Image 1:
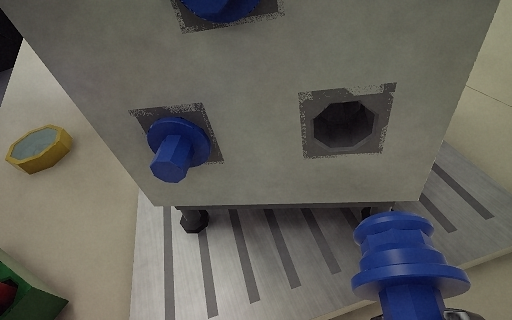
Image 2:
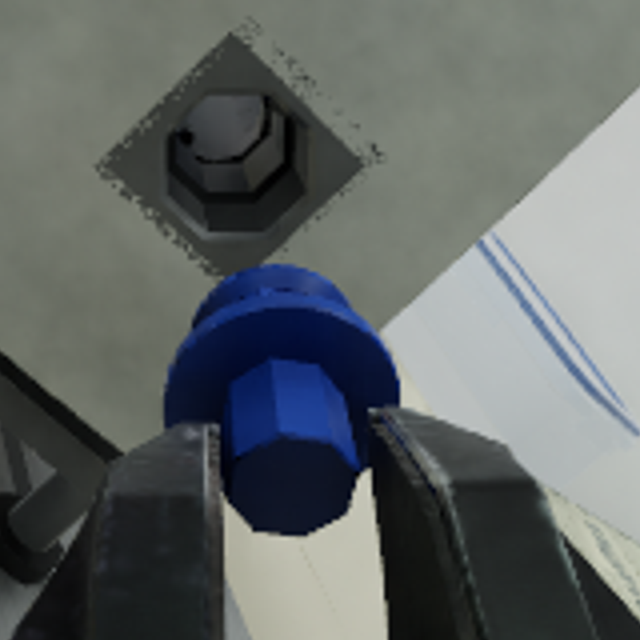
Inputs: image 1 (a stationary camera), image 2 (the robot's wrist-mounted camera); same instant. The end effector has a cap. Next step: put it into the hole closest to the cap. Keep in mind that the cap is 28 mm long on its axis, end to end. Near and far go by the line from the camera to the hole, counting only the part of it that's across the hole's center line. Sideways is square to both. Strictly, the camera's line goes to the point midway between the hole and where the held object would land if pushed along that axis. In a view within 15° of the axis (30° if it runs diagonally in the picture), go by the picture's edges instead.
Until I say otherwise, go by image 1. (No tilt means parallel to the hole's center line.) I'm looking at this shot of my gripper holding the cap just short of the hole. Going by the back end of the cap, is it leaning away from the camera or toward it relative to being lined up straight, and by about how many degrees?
Away from the camera, 6°
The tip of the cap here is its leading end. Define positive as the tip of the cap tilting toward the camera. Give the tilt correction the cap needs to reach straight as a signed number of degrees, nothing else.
-6
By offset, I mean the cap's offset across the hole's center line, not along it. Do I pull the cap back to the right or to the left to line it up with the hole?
left
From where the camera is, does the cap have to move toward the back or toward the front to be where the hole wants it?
front
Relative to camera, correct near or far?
Near
